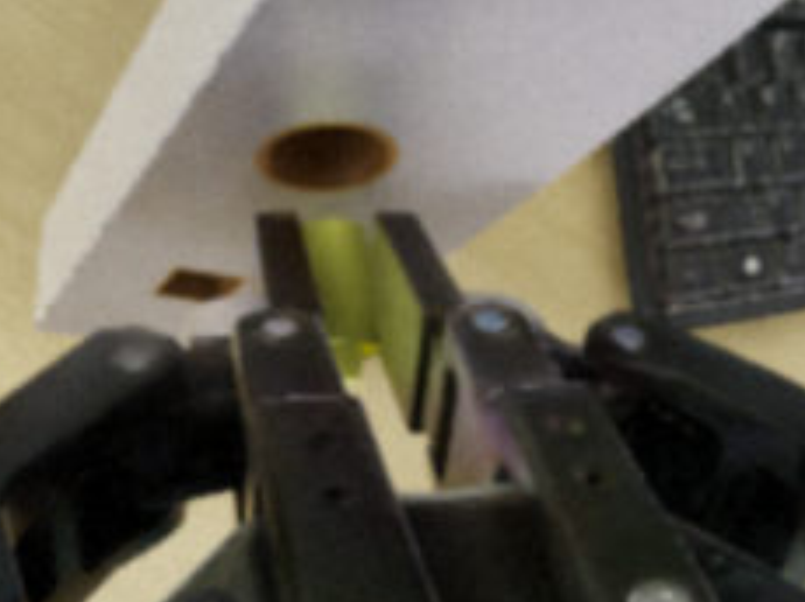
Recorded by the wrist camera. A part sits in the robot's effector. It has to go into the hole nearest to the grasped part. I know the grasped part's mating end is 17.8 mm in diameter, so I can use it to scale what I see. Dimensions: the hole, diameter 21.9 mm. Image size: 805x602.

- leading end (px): [327, 233]
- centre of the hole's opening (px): [327, 159]
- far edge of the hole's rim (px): [329, 188]
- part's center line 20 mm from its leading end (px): [334, 339]
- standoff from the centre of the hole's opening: 7.0 mm
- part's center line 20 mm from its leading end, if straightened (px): [332, 337]
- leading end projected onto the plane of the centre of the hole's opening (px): [325, 199]
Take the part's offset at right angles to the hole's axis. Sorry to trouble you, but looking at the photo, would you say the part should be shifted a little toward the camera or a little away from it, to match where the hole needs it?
toward
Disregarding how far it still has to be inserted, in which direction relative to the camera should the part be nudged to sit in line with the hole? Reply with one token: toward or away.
toward
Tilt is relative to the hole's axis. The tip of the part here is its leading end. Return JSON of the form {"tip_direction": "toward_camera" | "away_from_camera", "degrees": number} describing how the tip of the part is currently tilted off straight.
{"tip_direction": "toward_camera", "degrees": 5}
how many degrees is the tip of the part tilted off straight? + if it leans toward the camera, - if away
+5°
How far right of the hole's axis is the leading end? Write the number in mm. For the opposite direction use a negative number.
-0.8
